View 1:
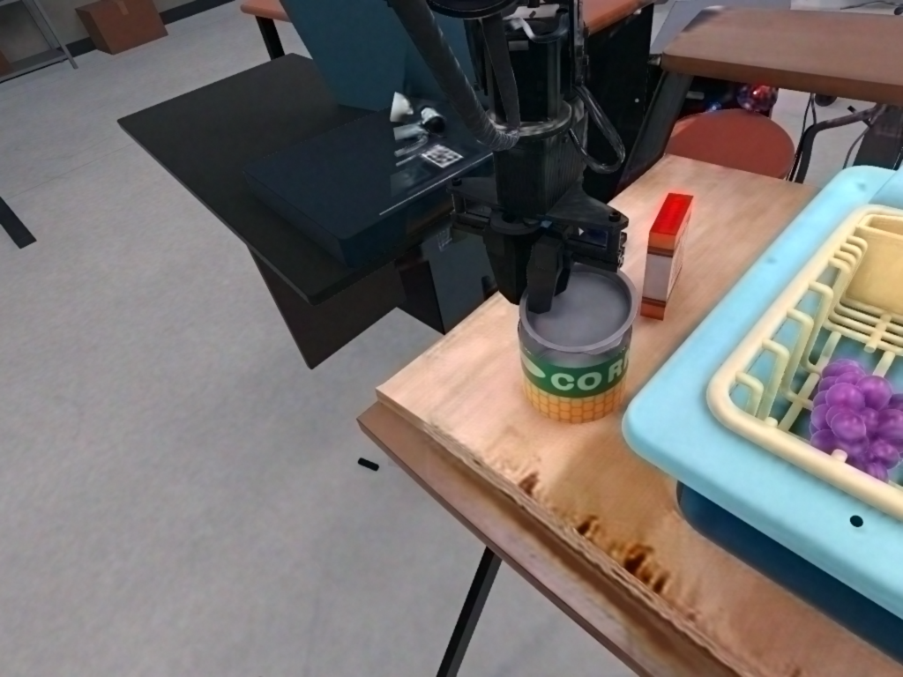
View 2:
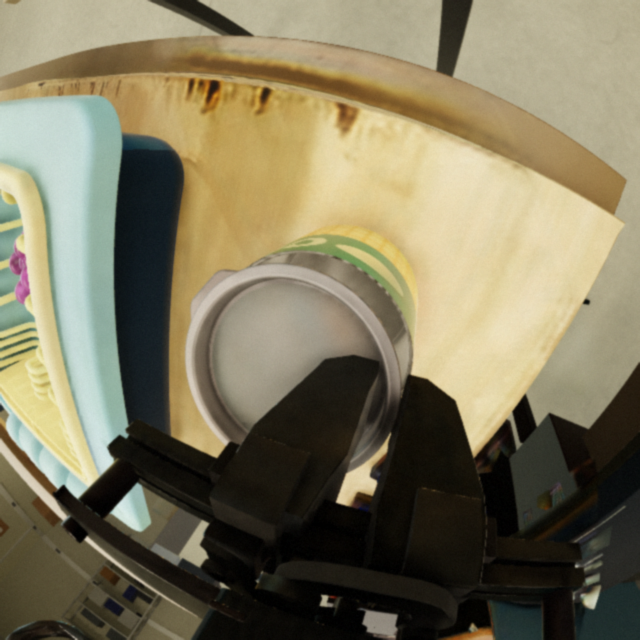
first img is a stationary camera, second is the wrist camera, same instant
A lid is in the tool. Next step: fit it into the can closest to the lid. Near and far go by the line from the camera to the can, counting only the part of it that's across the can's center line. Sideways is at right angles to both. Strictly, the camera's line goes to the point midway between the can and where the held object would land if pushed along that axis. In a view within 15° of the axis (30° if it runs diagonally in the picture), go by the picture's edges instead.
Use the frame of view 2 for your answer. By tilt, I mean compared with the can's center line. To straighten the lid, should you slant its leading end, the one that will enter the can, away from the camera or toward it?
toward
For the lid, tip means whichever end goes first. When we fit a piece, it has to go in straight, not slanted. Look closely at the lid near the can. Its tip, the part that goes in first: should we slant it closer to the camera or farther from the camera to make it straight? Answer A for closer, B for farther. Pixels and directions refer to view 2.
A
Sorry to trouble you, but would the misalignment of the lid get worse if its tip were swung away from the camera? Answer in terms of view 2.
Yes
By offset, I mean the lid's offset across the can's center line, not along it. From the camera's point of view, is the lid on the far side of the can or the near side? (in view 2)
The far side
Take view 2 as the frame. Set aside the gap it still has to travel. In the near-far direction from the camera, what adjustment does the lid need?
Move it nearer the camera.
